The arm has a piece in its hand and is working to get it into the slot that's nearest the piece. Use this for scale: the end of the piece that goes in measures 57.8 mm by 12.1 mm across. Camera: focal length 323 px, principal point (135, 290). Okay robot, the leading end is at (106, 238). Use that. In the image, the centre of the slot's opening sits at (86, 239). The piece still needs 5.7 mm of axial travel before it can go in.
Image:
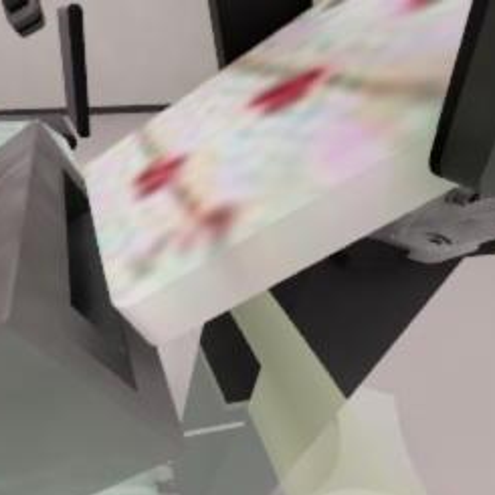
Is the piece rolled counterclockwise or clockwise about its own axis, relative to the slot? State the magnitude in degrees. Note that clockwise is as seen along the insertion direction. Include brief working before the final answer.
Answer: Across its leading end, its midline runs from (90, 218) to (120, 256)
Matched to the slot, that would run from (90, 218) to (120, 257)
So it's rolled about 1° counterclockwise
Answer: 1° counterclockwise
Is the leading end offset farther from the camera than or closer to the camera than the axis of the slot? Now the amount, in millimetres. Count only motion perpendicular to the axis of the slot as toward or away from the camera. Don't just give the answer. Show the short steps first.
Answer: Leading end at (106, 238), slot at (86, 239)
Gap along the axis ≈ 5.7 mm
Pushed straight in, it lands at (85, 252)
Its miss has a component of 8.2 px closer to the camera
Scale that way ≈ 1.11 px/mm
Offset = 8.2 / 1.11 = 7.4 mm
Answer: 7.4 mm closer
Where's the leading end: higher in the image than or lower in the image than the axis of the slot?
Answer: Lower
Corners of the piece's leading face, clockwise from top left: (79, 169), (103, 203), (150, 350), (112, 311)
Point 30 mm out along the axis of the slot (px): (195, 169)
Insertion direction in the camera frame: [-0.85, 0.49, 0.21]
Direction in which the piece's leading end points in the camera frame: [-0.85, 0.50, 0.19]
